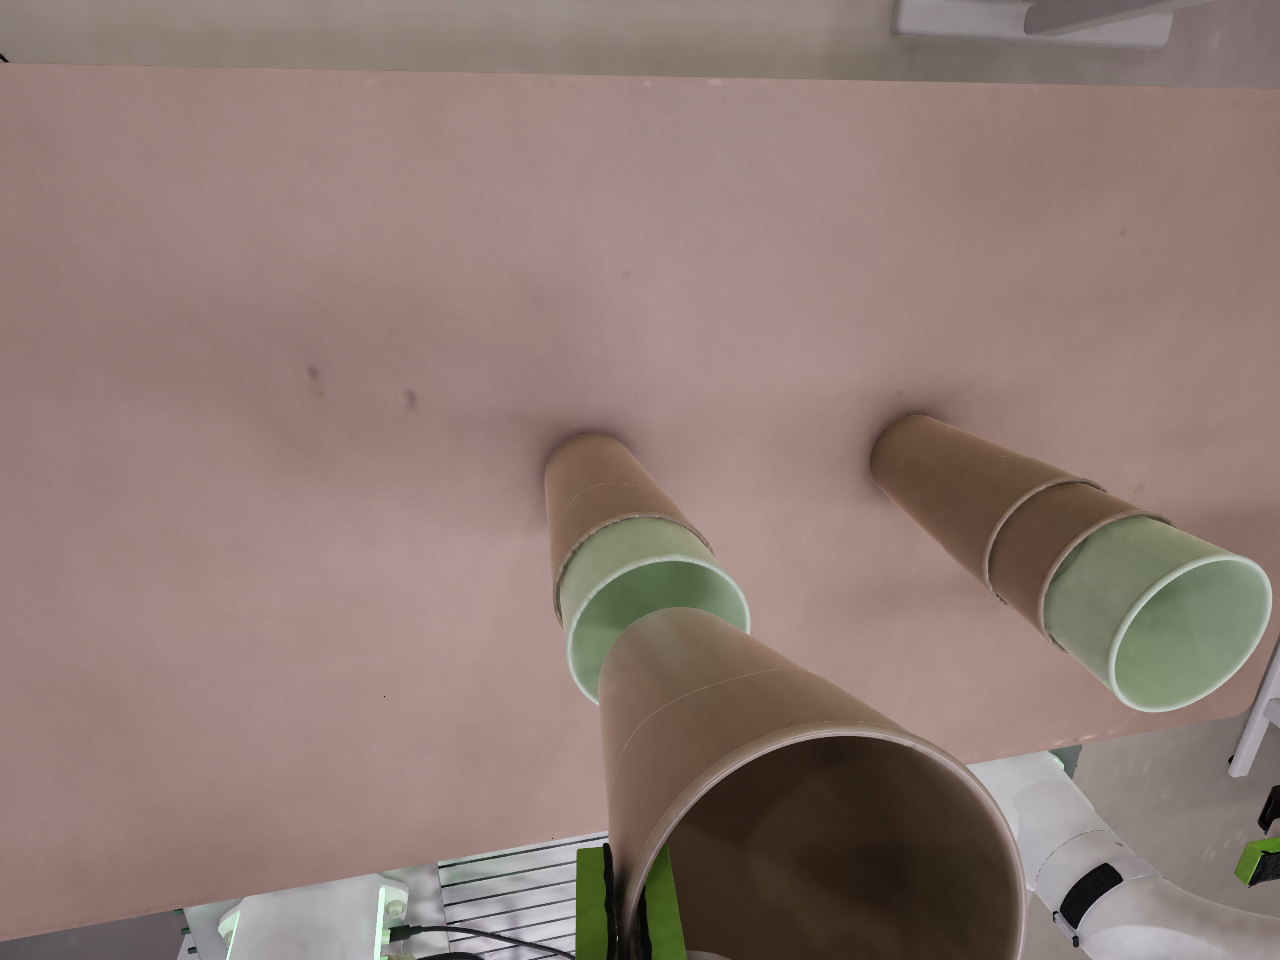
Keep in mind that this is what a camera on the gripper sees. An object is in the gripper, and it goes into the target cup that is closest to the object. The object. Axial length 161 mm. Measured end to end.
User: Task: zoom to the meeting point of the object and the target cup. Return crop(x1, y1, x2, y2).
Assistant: crop(340, 390, 910, 960)
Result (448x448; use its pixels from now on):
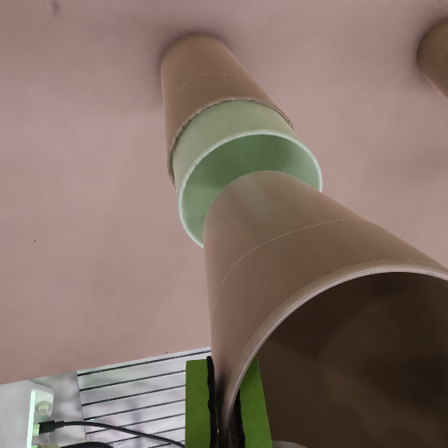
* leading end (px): (264, 231)
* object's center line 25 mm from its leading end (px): (274, 247)
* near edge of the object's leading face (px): (239, 176)
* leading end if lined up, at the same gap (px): (269, 237)
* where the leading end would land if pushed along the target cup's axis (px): (248, 192)
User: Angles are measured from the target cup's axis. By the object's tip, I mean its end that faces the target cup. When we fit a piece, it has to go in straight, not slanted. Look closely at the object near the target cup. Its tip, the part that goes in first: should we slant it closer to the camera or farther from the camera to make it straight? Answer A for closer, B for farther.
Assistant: A
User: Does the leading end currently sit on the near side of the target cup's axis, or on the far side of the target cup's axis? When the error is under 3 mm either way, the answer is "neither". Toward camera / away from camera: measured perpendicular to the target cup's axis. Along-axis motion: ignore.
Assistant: near side
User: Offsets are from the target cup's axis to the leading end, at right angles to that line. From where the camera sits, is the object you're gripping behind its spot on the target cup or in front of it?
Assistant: In front
